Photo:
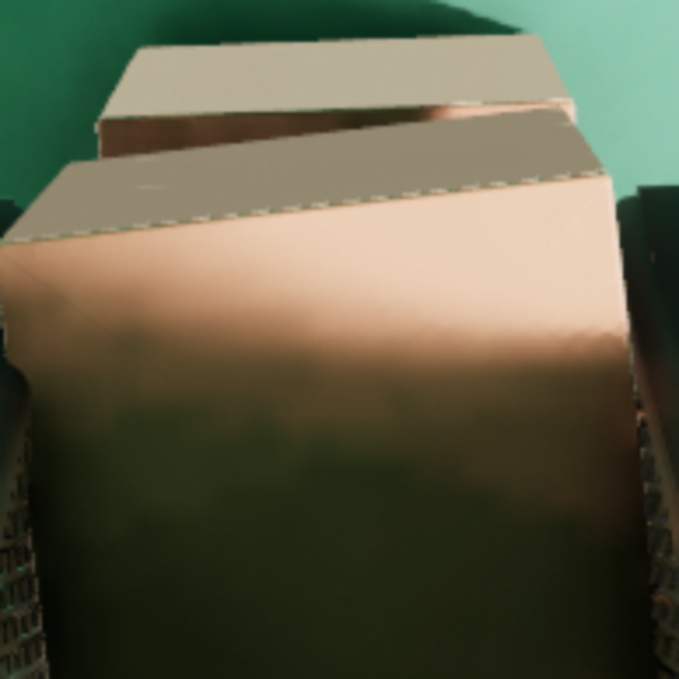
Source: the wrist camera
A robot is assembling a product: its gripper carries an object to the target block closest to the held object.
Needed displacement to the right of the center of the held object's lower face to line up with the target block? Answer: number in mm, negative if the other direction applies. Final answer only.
0.0
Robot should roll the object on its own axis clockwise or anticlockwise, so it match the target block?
clockwise
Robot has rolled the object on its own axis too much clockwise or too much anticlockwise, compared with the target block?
anticlockwise
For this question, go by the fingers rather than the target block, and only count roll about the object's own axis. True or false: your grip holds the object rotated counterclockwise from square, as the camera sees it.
True
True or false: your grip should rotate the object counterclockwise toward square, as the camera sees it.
False
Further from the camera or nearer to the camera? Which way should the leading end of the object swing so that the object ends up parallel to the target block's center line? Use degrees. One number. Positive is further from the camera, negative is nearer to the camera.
-4
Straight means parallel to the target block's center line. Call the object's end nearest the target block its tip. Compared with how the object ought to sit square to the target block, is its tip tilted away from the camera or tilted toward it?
Away from the camera
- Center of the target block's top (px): (344, 334)
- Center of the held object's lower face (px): (342, 371)
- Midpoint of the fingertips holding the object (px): (334, 319)
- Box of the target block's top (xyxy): [93, 97, 589, 565]
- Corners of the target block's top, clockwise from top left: (93, 115), (577, 97), (589, 547), (116, 565)
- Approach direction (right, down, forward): [-0.01, -0.12, 0.99]
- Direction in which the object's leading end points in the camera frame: [0.00, -0.06, 1.00]
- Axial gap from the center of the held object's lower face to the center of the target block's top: 8.5 mm
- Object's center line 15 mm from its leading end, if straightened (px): (341, 448)
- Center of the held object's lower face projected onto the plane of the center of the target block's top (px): (343, 334)
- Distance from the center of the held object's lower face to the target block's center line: 0.1 mm
